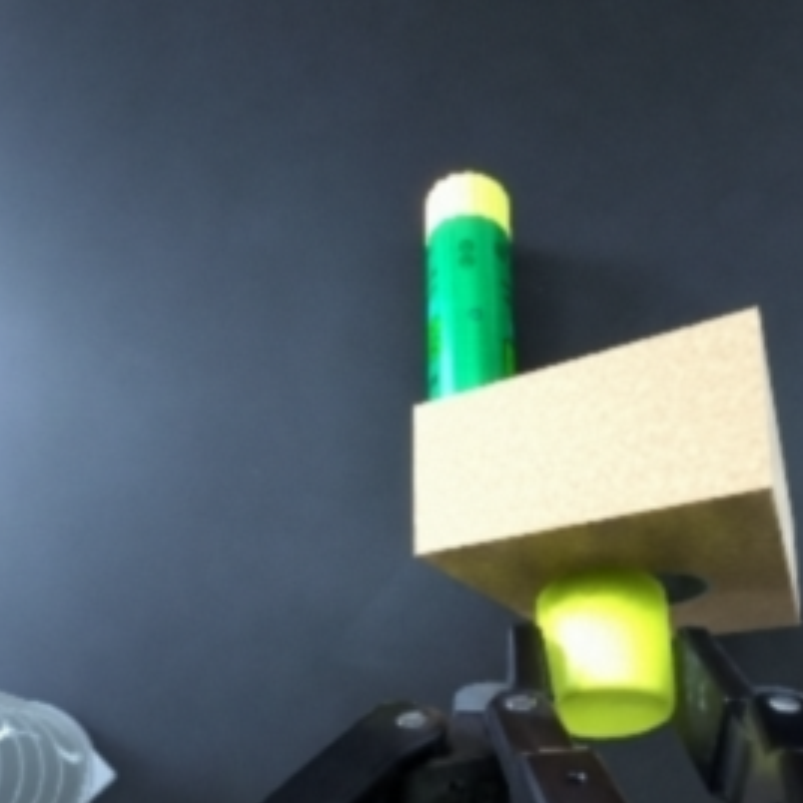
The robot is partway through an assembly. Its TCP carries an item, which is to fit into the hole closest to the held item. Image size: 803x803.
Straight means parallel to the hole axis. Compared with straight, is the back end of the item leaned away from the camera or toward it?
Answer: Toward the camera
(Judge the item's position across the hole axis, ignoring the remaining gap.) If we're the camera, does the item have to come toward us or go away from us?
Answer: away from us
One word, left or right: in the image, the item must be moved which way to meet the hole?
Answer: right
